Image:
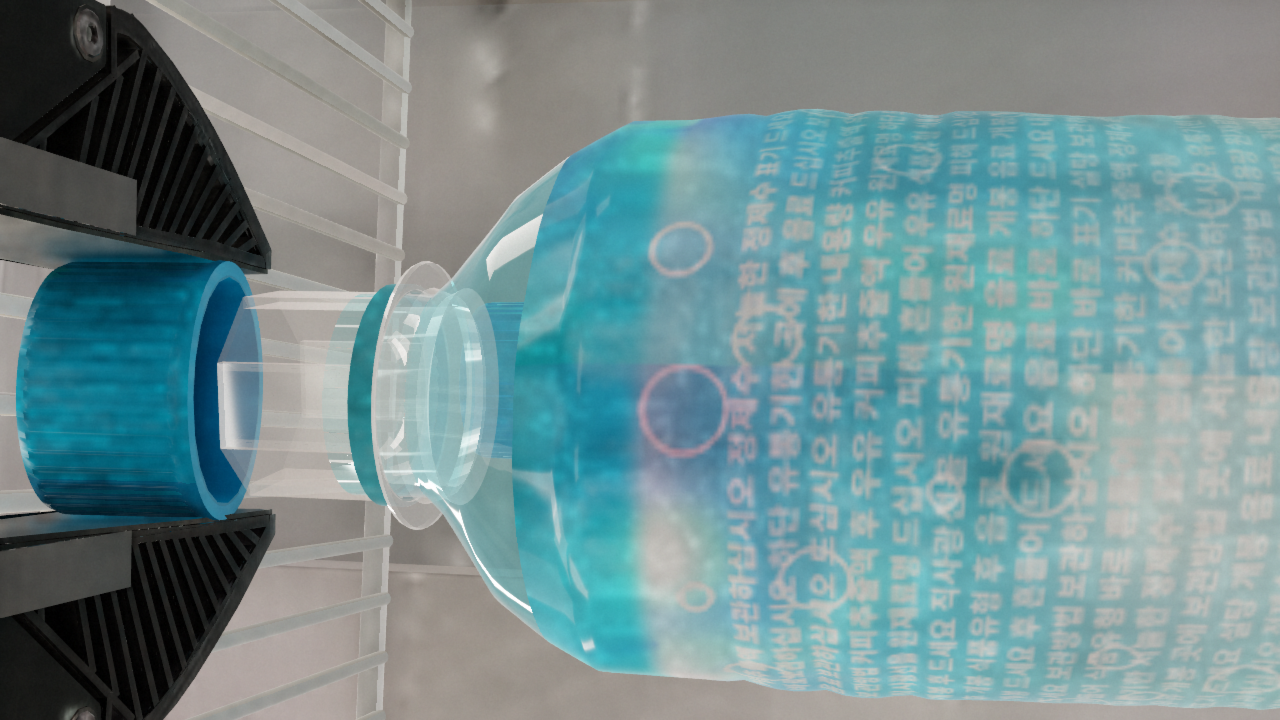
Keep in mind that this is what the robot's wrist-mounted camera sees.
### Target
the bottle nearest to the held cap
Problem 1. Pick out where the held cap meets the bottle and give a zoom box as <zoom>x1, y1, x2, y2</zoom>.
<zoom>0, 110, 420, 530</zoom>
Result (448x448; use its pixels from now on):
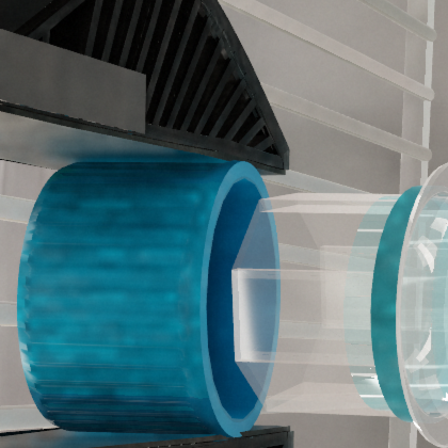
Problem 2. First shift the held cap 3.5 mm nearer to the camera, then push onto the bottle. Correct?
No. That move goes the wrong way. Tilt the held cap's back end 11° further from the camera, pivoting on its leading end. Move the held cap 3.5 mm further from the camera. Then push it straight on.
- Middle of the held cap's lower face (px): (245, 299)
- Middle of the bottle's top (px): (282, 300)
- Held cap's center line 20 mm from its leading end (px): (70, 297)
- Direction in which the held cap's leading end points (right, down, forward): [1.00, 0.01, 0.00]
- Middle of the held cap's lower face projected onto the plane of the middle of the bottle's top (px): (268, 300)
